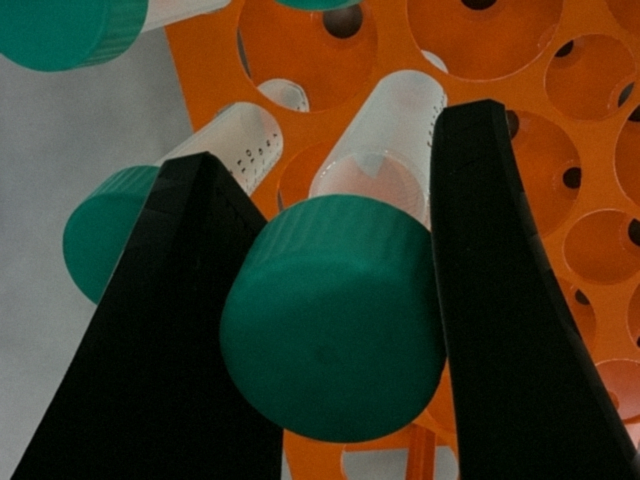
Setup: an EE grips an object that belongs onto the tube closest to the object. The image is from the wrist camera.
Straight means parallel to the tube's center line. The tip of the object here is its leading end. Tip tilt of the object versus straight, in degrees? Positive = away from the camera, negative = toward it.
-3.3°

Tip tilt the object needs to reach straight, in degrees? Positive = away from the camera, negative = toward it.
+3.3°

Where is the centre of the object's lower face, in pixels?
[349, 292]

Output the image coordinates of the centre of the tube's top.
[369, 207]

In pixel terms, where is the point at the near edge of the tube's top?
[390, 148]

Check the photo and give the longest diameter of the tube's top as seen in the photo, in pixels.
127 px

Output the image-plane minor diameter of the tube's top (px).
118 px

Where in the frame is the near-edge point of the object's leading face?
[381, 199]

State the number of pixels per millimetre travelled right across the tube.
7.7

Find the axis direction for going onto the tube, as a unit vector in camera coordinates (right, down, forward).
[0.18, -0.38, 0.91]

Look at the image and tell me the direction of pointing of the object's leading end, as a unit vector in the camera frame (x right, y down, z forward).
[0.21, -0.43, 0.88]

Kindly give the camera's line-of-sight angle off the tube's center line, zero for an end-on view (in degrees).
21.0°

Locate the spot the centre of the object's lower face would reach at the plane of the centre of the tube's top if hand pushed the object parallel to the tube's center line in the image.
[376, 209]
